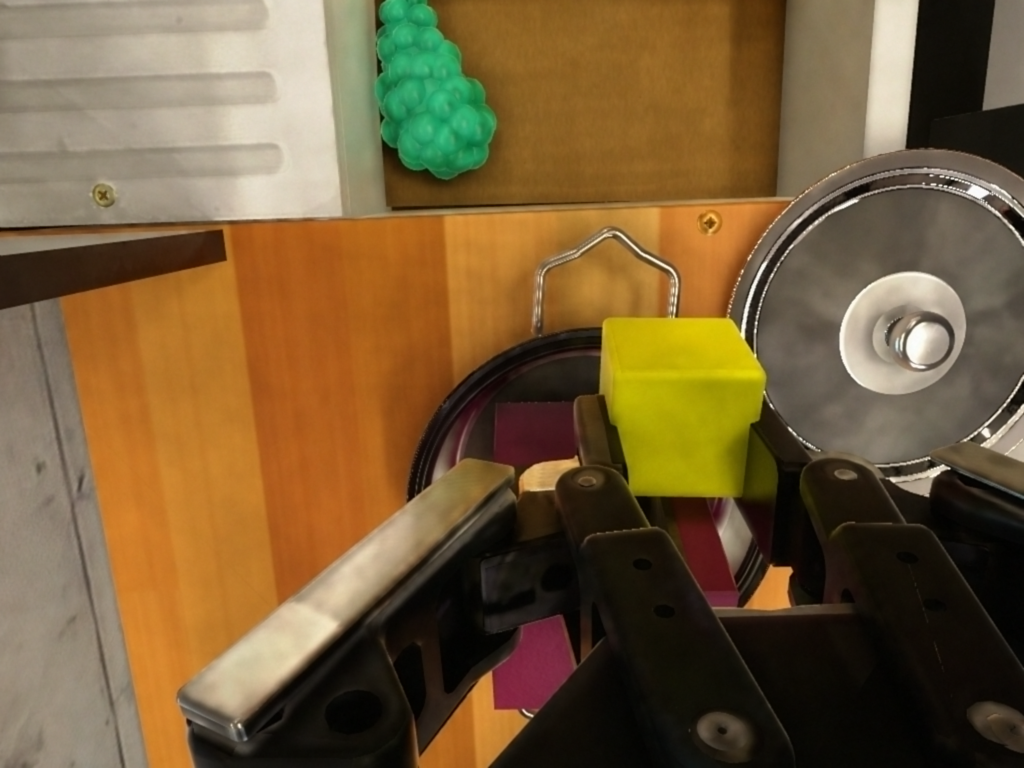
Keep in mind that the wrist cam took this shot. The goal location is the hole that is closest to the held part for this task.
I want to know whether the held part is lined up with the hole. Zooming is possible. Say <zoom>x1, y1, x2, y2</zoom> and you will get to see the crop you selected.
<zoom>450, 170, 990, 710</zoom>
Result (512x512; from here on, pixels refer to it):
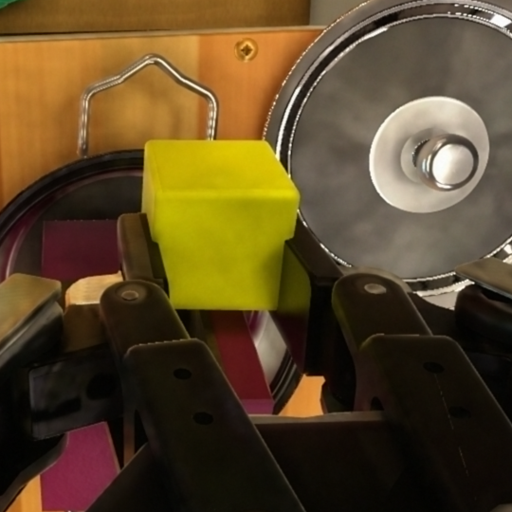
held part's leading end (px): [205, 276]
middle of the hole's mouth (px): [135, 326]
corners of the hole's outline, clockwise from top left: [67, 285], [192, 283], [215, 375], [68, 377]
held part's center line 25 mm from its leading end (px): [215, 180]
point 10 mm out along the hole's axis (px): [136, 293]
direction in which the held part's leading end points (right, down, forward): [0.01, 0.90, 0.45]
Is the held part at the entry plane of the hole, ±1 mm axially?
no
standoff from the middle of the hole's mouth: 9.1 mm
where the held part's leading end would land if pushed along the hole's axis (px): [202, 306]
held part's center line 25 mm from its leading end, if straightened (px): [214, 184]
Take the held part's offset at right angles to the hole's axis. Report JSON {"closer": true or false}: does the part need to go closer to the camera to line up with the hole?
{"closer": true}
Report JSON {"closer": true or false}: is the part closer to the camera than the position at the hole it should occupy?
{"closer": false}
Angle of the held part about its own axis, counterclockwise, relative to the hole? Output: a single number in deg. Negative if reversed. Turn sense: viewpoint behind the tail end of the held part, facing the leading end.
-1
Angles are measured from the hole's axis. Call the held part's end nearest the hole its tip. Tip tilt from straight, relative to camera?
5° toward the camera.
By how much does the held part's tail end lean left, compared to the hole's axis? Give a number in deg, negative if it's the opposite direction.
0
